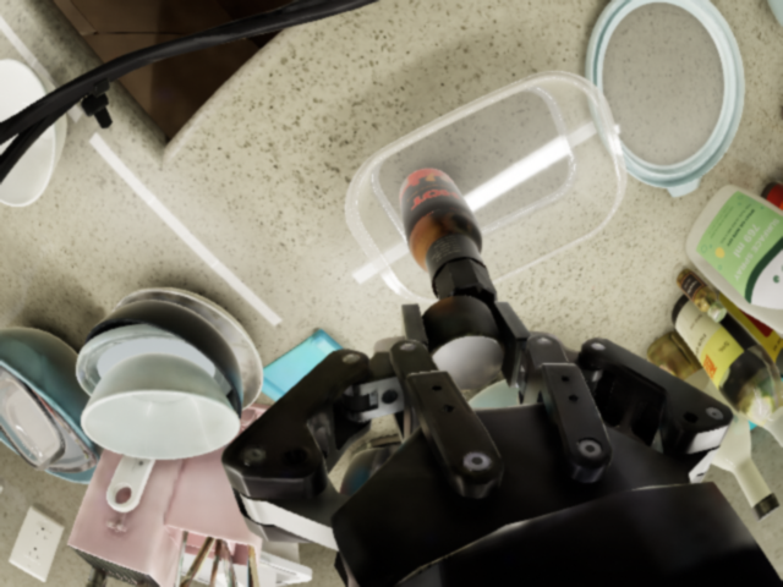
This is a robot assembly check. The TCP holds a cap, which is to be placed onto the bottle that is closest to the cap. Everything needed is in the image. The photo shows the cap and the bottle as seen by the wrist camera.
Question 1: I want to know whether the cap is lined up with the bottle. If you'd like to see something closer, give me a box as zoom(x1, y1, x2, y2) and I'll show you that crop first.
zoom(350, 260, 510, 420)
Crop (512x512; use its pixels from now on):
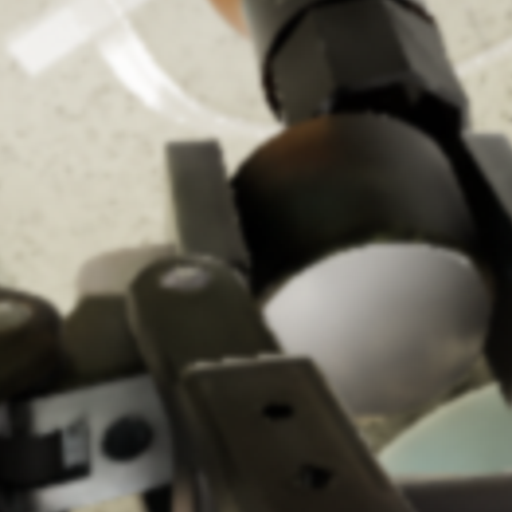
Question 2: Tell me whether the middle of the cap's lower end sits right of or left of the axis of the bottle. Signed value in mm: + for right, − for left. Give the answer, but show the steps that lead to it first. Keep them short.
Leading end at [337, 212], bottle at [385, 154]
Gap along the axis ≈ 9.4 mm
Pushed straight on, it lands at [326, 171]
Its miss has a component of 61.2 px left
Scale that way ≈ 6.92 px/mm
Offset = 61.2 / 6.92 = 8.8 mm
Answer: -8.8
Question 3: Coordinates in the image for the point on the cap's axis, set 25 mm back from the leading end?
[370, 340]
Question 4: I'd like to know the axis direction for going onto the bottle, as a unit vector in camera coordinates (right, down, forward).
[-0.04, -0.56, 0.83]
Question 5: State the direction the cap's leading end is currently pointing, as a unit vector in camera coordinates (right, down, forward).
[-0.04, -0.56, 0.83]
